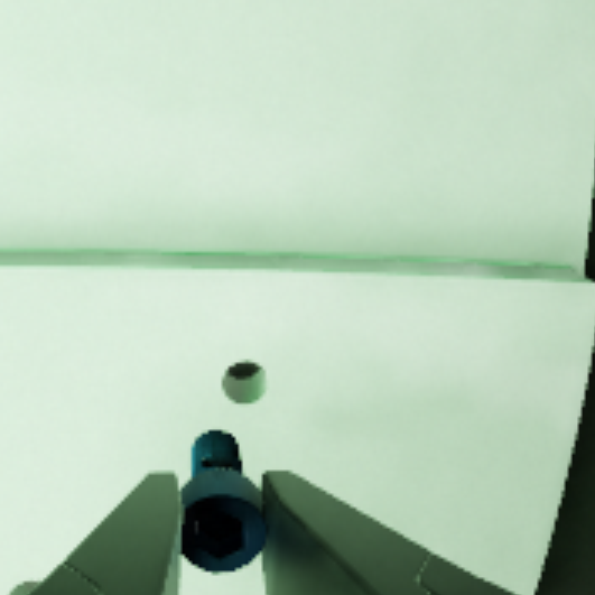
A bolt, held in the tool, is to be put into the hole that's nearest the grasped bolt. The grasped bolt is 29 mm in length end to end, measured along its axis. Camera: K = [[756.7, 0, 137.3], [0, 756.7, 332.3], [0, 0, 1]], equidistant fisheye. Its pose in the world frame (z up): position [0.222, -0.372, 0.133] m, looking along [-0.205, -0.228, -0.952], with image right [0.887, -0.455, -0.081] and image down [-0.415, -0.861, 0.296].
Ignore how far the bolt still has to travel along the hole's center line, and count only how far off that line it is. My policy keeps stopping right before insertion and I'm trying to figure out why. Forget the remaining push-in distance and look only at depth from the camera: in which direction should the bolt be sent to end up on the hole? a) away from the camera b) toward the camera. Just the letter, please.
b

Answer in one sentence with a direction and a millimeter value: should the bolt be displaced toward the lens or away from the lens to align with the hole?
It should be displaced 2.6 mm toward the lens.

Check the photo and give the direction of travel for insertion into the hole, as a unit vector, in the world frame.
[0.00, 0.00, -1.00]

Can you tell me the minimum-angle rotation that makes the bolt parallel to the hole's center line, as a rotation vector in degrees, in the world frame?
[1, -1, 0]

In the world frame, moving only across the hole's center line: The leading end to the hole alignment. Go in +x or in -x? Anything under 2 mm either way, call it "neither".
+x

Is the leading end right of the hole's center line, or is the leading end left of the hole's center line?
Left

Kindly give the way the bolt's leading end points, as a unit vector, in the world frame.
[-0.01, -0.01, -1.00]

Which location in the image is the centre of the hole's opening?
(245, 383)

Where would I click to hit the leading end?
(215, 450)

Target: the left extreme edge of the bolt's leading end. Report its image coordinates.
(190, 452)

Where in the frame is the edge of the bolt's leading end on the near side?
(213, 427)

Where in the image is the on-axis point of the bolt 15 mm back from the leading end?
(217, 491)

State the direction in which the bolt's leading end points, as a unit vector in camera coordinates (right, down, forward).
[0.07, -0.28, 0.96]

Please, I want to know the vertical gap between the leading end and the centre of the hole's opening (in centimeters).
2.35 cm

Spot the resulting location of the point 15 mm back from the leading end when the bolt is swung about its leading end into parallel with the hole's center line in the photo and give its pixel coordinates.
(216, 493)

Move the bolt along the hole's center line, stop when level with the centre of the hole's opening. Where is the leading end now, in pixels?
(213, 398)
